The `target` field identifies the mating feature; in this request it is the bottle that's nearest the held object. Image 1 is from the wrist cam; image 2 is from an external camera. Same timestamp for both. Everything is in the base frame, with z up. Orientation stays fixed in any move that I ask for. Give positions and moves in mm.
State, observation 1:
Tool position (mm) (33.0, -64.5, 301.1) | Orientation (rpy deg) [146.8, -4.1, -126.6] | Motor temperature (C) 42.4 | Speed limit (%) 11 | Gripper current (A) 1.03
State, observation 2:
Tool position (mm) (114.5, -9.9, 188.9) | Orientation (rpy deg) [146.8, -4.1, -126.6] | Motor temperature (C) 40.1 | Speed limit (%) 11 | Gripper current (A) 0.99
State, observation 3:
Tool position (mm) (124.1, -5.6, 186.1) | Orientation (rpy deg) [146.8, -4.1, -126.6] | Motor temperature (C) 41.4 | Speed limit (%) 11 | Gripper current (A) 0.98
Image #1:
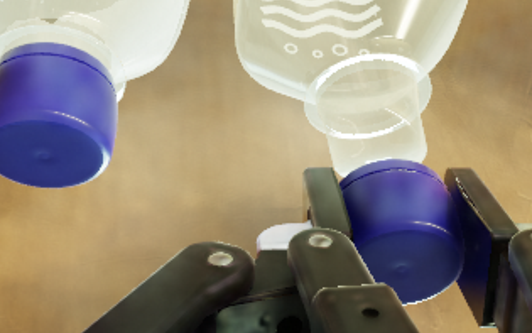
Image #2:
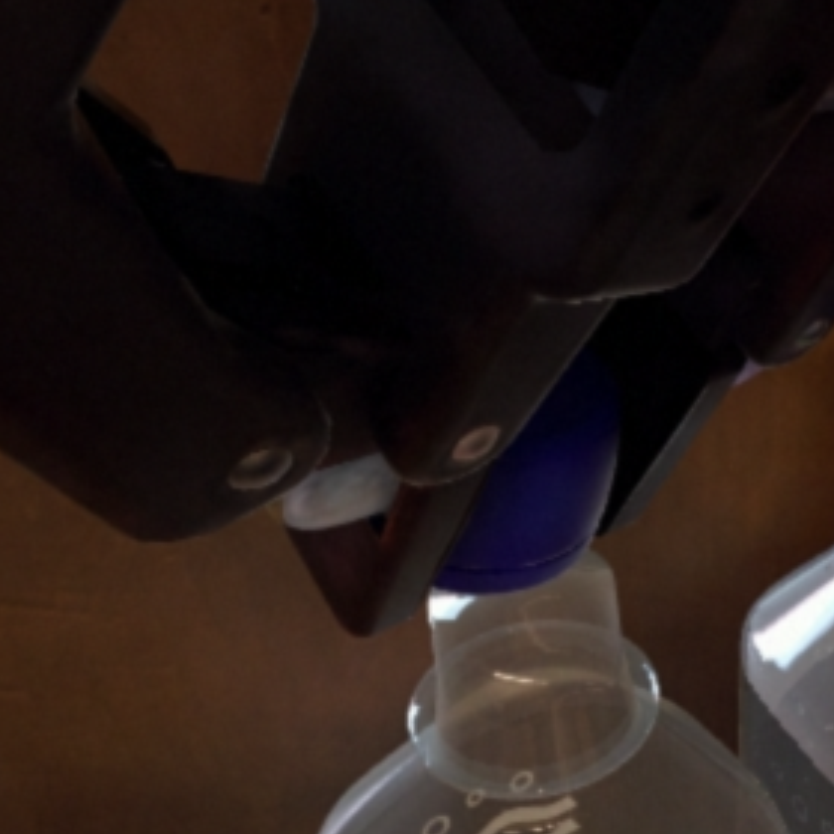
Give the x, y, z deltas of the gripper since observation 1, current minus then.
(91.1, 58.9, -115.0)

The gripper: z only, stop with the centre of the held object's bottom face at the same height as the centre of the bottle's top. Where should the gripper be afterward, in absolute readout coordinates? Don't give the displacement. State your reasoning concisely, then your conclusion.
Now at (124.1, -5.6, 186.1)
Move by (0.0, 0.0, -8.7)
x: 124.1 + 0.0 = 124.1
y: -5.6 + 0.0 = -5.6
z: 186.1 - 8.7 = 177.4
Answer: (124.1, -5.6, 177.4)
